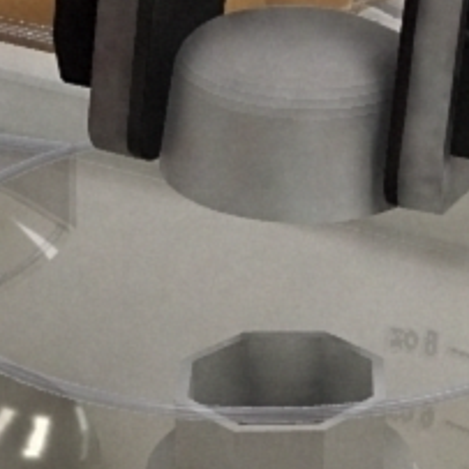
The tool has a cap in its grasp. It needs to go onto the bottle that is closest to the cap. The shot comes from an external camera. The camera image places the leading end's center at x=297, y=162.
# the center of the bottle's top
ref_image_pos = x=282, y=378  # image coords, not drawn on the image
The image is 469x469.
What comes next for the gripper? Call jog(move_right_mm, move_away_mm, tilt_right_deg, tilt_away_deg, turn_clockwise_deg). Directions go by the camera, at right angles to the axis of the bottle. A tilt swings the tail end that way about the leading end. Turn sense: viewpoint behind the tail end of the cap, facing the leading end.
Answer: jog(-1.4, -7.0, -1, 3, 0)
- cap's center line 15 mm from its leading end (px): x=302, y=46
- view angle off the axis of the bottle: 61°
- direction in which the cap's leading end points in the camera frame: [-0.11, 0.92, 0.38]
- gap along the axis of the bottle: 25.3 mm
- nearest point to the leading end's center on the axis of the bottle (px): x=285, y=185
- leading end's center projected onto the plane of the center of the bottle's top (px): x=294, y=351
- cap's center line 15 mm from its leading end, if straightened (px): x=299, y=44
